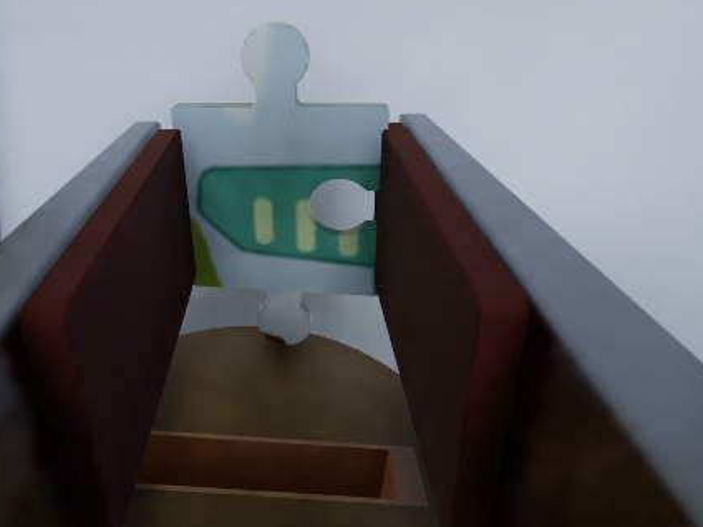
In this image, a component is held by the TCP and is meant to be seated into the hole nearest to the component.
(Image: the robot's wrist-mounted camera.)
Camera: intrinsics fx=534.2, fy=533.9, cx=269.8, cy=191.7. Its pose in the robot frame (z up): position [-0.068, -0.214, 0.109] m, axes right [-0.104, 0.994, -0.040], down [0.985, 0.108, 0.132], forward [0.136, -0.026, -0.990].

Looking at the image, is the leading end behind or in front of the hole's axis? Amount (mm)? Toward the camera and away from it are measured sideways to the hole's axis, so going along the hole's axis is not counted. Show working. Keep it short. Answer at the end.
Leading end at (285, 341), hole at (255, 464)
Gap along the axis ≈ 0.4 mm
Pushed straight in, it lands at (285, 342)
Its miss has a component of 121.2 px away from the viewer
Scale that way ≈ 5.24 px/mm
Offset = 121.2 / 5.24 = 23.1 mm
Final answer: Behind, 23.1 mm

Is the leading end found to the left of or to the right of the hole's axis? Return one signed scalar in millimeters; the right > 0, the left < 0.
+3.0

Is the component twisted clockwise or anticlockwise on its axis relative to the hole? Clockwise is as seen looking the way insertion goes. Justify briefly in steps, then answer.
Across its leading end, its midline runs from (265, 339) to (305, 342)
Matched to the hole, that would run from (265, 341) to (305, 340)
So it's rolled about 7° clockwise
Final answer: Clockwise

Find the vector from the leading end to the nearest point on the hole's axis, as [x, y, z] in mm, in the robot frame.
[6.1, -2.7, 22.3]

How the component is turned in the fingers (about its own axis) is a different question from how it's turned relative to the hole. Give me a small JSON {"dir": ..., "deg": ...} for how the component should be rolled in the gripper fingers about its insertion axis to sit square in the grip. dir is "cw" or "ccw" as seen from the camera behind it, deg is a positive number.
{"dir": "ccw", "deg": 7}

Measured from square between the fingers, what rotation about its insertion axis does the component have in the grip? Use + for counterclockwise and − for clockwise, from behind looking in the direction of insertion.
-7°

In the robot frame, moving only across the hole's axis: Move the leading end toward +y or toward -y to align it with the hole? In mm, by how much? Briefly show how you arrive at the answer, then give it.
Move to the right ≈ -3.0 mm, along [-0.04, 1.00, 0.00]
Move away from the viewer ≈ -23.1 mm, along [-0.26, -0.01, -0.97]
y: -3.0 × 1.0 + -23.1 × -0.01 = -2.8 mm
Final answer: -y, 2.8 mm

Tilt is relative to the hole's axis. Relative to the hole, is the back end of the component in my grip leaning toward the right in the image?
No

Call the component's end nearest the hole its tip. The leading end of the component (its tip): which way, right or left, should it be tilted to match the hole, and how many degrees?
Left, 5°

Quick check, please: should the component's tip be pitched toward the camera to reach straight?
Yes

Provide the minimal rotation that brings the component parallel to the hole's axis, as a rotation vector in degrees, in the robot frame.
[-1, -2, -5]

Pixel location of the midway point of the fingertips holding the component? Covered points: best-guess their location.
(280, 203)

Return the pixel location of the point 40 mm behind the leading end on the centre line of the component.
(276, 95)

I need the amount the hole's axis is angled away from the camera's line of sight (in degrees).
40°

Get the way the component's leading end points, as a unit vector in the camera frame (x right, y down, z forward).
[0.04, 0.91, 0.42]

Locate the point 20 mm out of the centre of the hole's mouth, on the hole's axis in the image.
(262, 328)

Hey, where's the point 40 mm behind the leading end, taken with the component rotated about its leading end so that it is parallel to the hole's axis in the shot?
(303, 93)
